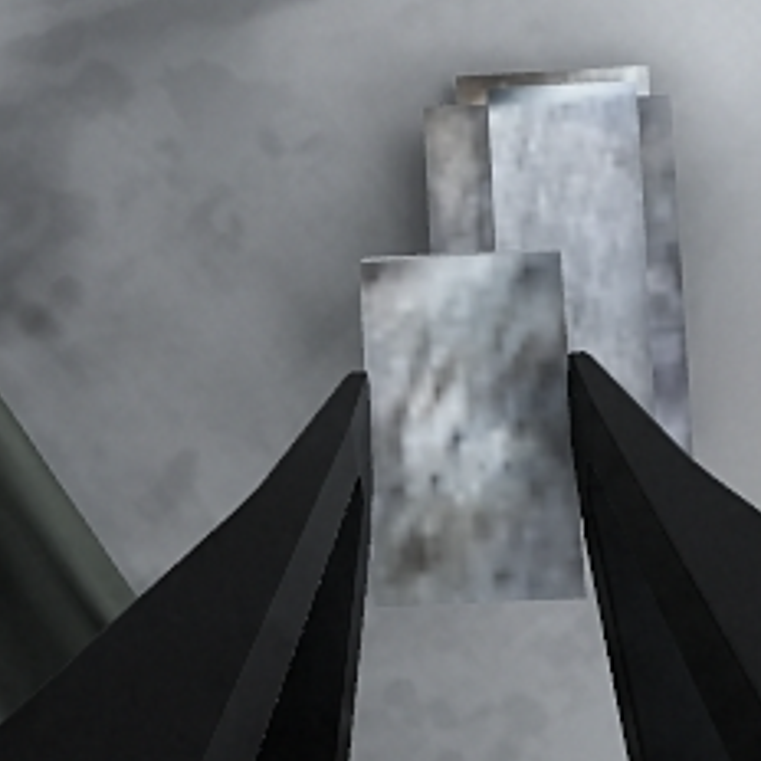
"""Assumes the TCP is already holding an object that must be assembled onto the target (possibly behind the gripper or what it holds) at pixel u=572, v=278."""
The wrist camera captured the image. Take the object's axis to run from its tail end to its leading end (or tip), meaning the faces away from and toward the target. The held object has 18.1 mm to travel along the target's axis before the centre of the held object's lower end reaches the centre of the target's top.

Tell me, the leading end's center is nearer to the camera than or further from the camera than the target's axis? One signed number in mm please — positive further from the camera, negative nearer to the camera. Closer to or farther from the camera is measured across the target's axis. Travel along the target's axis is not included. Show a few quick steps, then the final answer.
Leading end at [469, 415], target at [572, 278]
Gap along the axis ≈ 18.1 mm
Pushed straight on, it lands at [468, 376]
Its miss has a component of 61.9 px further from the camera
Scale that way ≈ 5.34 px/mm
Offset = 61.9 / 5.34 = 11.6 mm
So: 11.6
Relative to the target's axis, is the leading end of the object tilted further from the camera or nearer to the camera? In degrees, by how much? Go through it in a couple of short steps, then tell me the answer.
If it were straight, the object would be seen about 22° from end-on
It's seen about 18° from end-on
Its tail end leans 22 - 18 = 4° nearer to the camera, so its leading end points further from the camera
So: further, 4 deg
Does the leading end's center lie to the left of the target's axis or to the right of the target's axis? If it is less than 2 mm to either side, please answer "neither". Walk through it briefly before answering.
Leading end at [469, 415], target at [572, 278]
Gap along the axis ≈ 18.1 mm
Pushed straight on, it lands at [468, 376]
Its miss has a component of 129.0 px to the left
Scale that way ≈ 5.27 px/mm
Offset = 129.0 / 5.27 = 24.5 mm
So: left
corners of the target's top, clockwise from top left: [486, 87], [637, 80], [660, 475], [505, 480]
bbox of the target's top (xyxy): [486, 80, 660, 480]
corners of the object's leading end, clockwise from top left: [364, 258], [556, 247], [581, 580], [379, 588]
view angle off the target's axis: 14 deg
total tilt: 3 deg
